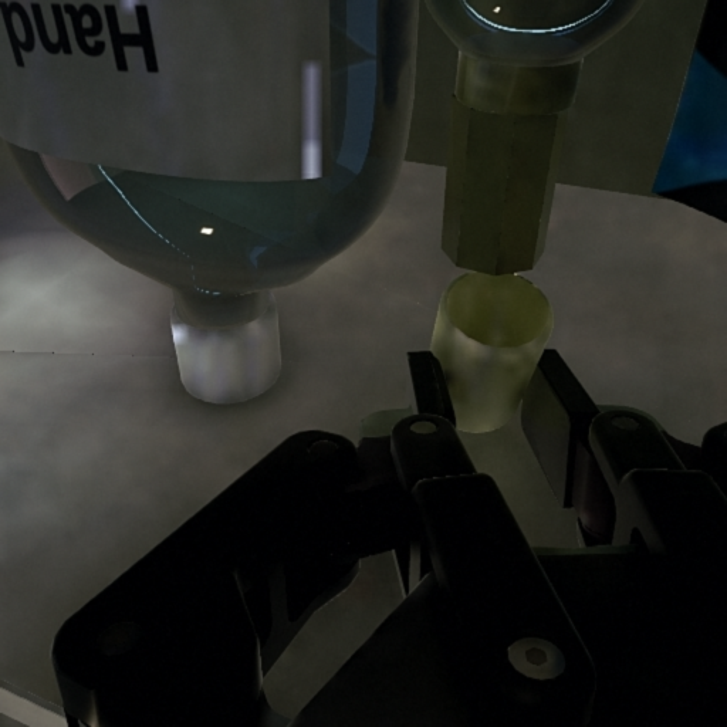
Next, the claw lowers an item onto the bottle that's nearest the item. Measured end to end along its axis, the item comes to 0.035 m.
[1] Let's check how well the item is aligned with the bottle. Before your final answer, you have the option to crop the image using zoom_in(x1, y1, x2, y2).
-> zoom_in(300, 180, 630, 510)
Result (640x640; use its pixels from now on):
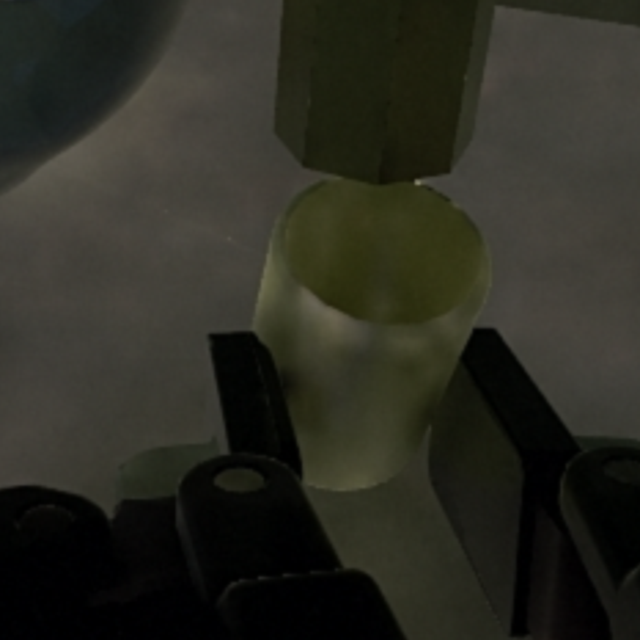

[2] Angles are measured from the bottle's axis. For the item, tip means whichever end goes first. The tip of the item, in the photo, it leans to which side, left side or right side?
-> right

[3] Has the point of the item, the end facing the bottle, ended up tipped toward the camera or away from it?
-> Toward the camera

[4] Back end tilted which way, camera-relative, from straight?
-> Away from the camera.
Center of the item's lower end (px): [383, 246]
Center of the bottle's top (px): [372, 136]
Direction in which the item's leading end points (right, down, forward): [0.03, -0.59, -0.81]
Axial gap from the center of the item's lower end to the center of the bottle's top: 0.0136 m
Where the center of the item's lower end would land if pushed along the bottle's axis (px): [398, 137]
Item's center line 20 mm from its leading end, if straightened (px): [364, 386]
